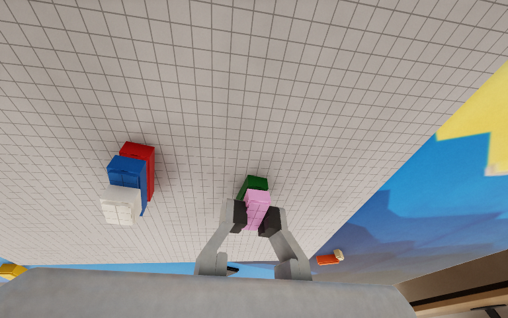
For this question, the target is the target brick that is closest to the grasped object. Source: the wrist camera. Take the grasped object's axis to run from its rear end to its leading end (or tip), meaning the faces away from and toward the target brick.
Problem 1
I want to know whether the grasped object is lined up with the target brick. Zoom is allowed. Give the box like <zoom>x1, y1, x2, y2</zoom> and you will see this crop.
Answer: <zoom>190, 130, 290, 230</zoom>
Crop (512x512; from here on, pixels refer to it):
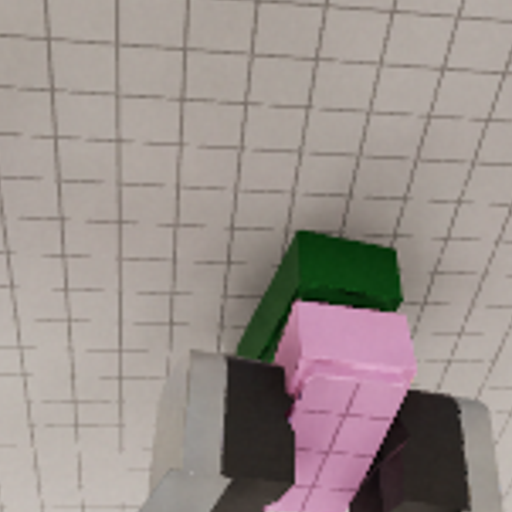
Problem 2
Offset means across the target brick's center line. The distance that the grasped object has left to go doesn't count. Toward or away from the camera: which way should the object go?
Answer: Away from the camera
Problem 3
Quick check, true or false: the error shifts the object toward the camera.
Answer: True
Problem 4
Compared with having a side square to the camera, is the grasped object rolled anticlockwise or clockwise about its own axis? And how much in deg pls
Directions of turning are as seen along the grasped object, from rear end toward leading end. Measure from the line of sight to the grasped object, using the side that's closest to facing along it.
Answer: clockwise, 20°
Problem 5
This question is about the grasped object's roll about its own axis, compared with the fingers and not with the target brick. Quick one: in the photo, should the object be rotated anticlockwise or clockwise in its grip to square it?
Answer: It should be rotated clockwise in its grip.
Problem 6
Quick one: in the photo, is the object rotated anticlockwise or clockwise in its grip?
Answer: It's rotated anticlockwise in its grip.
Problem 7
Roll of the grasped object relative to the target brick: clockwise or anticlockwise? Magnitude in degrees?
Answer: anticlockwise, 4°
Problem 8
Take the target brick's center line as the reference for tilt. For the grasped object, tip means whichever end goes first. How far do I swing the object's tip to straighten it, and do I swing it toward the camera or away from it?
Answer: 7°, toward the camera
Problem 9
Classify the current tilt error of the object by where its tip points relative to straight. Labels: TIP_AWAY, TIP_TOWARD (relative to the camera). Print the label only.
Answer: TIP_AWAY
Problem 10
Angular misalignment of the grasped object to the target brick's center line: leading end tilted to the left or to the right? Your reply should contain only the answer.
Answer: left
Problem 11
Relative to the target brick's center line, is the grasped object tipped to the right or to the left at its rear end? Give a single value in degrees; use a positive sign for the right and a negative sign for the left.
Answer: 2
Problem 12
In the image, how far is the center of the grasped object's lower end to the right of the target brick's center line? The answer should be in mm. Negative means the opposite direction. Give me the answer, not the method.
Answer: 0.5
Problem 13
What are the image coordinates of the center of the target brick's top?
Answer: [315, 364]
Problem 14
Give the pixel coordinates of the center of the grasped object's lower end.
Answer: [320, 383]
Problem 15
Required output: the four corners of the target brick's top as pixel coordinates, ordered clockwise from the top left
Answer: [305, 298], [397, 314], [324, 420], [241, 409]
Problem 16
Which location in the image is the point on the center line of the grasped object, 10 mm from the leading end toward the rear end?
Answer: [326, 442]
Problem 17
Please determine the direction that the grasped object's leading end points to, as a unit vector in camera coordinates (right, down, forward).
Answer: [-0.10, -0.60, 0.80]
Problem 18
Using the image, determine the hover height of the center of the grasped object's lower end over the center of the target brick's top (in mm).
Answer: 5.2 mm
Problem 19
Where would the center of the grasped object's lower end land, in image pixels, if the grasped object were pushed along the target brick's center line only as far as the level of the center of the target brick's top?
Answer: [318, 353]
